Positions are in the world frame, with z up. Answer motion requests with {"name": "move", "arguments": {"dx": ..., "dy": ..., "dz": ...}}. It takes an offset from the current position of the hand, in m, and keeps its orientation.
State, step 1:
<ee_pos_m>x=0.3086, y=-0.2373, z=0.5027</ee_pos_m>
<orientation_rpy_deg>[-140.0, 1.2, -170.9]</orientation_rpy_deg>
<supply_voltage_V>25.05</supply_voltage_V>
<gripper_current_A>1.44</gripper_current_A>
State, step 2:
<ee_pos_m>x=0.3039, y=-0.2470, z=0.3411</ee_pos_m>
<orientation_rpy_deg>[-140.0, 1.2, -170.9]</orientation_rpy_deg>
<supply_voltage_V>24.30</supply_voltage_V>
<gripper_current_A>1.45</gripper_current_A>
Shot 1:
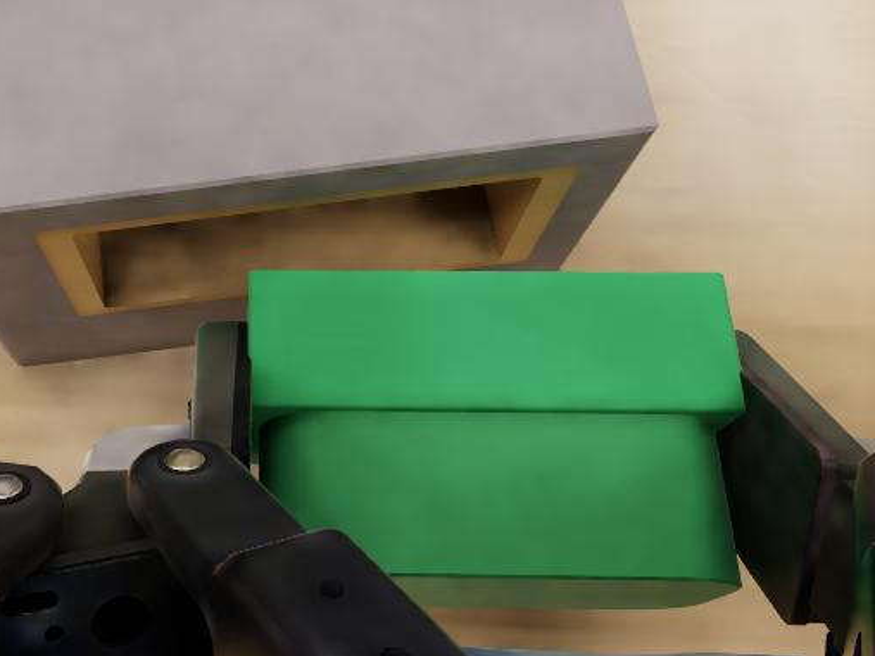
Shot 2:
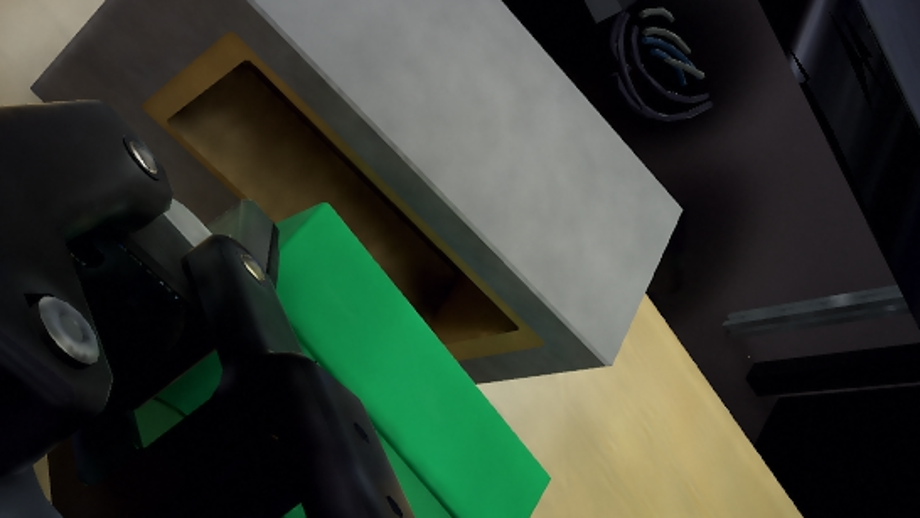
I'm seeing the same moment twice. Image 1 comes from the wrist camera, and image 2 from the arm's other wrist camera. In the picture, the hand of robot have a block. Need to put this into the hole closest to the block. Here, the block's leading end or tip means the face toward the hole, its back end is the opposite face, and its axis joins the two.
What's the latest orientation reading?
[-140.0, 1.2, -170.9]
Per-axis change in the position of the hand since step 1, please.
x=-0.0047, y=-0.0097, z=-0.1616
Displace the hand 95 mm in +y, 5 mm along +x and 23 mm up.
{"name": "move", "arguments": {"dx": 0.0050, "dy": 0.0950, "dz": 0.0230}}
